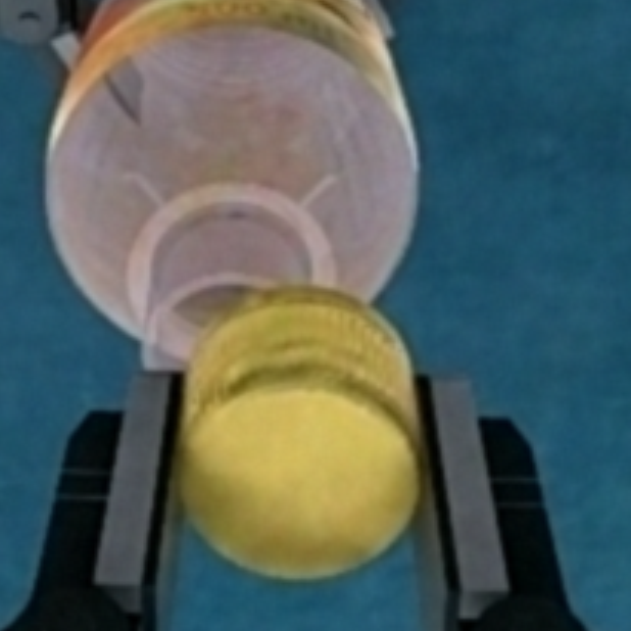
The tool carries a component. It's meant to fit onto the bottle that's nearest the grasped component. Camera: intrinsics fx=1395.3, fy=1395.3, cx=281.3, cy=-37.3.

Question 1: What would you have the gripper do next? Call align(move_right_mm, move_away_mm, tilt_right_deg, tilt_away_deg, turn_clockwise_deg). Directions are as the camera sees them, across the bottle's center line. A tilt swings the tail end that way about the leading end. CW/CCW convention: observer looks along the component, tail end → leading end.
align(-9.4, 1.9, 1, 1, 0)
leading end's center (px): (298, 385)
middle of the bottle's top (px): (230, 351)
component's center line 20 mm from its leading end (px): (300, 482)
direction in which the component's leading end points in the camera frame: [0.00, -0.29, 0.96]
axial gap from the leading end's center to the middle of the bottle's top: 11 mm
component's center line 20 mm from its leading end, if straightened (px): (303, 483)
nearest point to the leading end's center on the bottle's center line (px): (229, 398)
